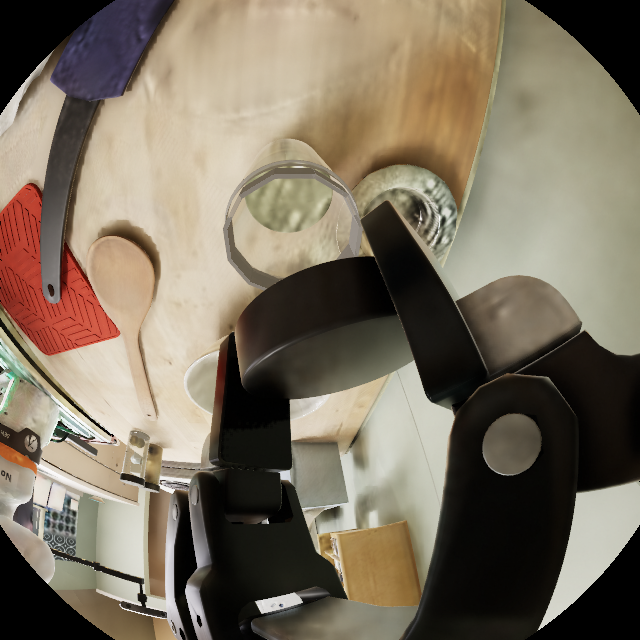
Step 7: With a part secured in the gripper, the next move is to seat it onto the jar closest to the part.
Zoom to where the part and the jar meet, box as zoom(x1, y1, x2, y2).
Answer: zoom(180, 80, 530, 430)
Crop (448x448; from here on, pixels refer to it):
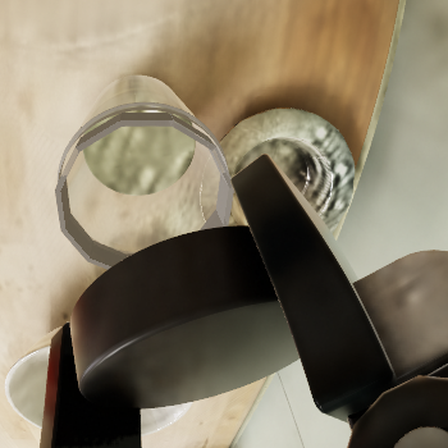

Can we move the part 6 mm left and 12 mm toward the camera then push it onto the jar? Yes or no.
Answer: No. Swing the part's tail end 4.2 degrees left and 17.6 degrees toward the camera, pivoting on its leading end. Then make that move, and guide it straight on.

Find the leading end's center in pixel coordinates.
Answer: (196, 312)

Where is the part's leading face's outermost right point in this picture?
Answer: (308, 280)

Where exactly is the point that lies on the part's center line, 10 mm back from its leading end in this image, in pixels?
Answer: (211, 357)

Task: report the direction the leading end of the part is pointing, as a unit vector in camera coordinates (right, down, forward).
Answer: [-0.25, -0.85, 0.46]

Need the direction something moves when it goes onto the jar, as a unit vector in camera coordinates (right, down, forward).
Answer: [-0.14, -0.69, 0.71]

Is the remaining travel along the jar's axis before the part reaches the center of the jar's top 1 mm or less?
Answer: No

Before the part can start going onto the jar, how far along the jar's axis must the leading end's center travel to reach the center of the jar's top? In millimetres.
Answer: 26 mm

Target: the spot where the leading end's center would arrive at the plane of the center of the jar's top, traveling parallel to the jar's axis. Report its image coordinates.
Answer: (178, 241)
